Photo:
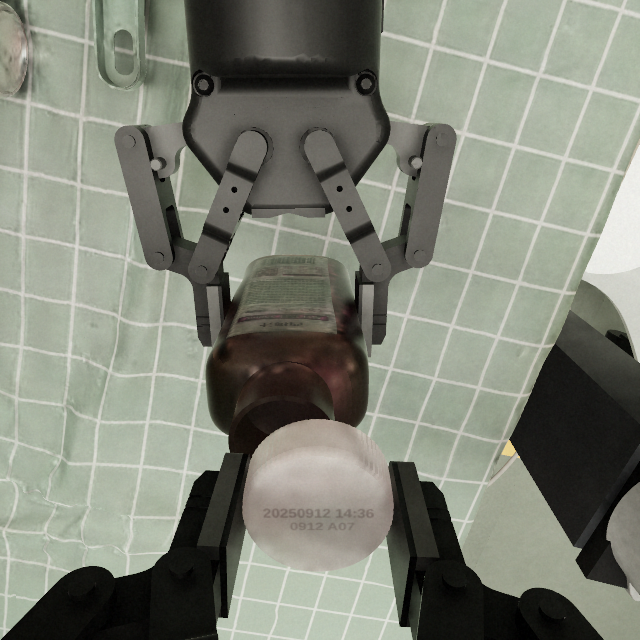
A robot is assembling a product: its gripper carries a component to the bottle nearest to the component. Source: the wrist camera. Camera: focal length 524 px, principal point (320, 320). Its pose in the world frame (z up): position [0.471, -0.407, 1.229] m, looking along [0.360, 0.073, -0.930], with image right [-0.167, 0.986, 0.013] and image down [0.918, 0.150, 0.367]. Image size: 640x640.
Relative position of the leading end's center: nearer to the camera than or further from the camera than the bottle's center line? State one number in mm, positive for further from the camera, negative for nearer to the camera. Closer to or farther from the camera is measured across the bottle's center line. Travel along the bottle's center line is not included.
1.9
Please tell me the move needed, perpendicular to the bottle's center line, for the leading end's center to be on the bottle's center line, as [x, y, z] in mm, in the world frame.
[-0.5, -11.5, 0.0]
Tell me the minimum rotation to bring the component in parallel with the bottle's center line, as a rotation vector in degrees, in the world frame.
[-1, 0, 0]
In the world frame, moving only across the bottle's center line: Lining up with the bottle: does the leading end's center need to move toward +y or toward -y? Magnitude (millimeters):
11.5 mm -y
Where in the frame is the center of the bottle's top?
(282, 443)
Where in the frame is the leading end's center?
(318, 478)
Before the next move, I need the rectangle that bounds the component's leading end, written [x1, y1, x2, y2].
[247, 418, 388, 533]
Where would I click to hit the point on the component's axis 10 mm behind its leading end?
(317, 502)
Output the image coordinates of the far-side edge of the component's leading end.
(315, 534)
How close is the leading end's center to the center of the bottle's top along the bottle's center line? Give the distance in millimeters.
14.7 mm
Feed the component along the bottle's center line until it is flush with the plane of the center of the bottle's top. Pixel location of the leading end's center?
(317, 449)
